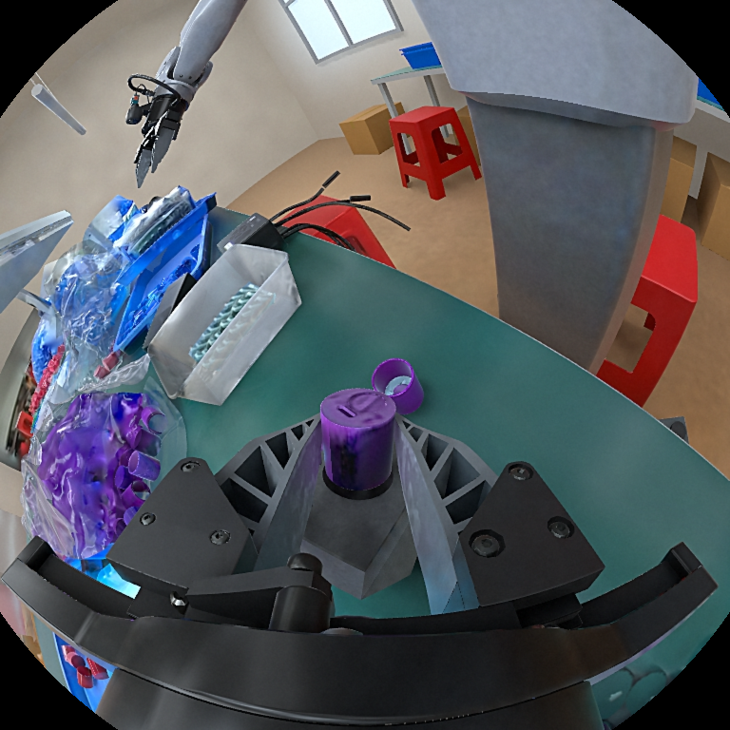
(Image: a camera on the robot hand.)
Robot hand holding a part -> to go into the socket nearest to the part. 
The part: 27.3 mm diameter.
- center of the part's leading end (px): [358, 467]
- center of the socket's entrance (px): [357, 473]
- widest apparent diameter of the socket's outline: 71 px
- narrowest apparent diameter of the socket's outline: 48 px
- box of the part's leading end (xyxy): [325, 446, 391, 490]
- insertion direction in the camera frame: [-0.06, 0.91, 0.40]
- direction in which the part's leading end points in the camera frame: [-0.01, 0.91, 0.40]
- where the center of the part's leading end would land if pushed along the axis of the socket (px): [358, 469]
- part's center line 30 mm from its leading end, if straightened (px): [362, 406]
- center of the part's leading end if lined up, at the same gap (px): [358, 470]
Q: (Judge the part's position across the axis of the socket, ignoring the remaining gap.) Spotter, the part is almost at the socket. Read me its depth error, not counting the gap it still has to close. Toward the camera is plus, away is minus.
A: -2.4 mm
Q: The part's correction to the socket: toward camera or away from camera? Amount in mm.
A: Toward camera, 2.4 mm.
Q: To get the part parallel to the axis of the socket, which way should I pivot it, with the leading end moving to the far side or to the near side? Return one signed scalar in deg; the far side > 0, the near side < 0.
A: 0
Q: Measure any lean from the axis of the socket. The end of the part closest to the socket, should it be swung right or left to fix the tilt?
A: It should be swung left.
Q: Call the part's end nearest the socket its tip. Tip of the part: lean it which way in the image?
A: Left
